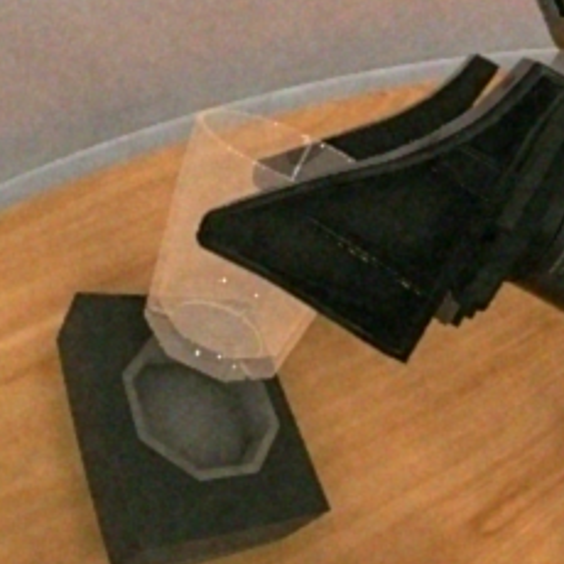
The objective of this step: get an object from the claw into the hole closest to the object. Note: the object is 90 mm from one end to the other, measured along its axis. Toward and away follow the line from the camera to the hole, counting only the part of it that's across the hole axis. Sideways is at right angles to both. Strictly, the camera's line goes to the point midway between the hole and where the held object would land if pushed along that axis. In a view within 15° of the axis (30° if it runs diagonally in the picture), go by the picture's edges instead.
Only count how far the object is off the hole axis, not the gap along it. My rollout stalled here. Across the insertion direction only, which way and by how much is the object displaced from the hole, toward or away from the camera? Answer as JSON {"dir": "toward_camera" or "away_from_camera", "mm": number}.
{"dir": "away_from_camera", "mm": 13.6}
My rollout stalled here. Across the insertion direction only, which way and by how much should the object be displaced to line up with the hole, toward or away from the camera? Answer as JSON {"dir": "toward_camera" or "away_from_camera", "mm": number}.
{"dir": "toward_camera", "mm": 13.6}
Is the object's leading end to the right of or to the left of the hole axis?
left
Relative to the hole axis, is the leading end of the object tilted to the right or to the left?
right
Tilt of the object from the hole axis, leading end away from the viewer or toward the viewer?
toward
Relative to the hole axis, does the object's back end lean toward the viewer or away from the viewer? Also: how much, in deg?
away, 10°
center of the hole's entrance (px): (204, 401)
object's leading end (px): (215, 333)
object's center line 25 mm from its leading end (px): (235, 288)
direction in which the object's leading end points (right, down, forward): [-0.43, 0.70, 0.57]
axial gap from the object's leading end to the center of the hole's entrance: 25.0 mm
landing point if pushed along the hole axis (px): (192, 363)
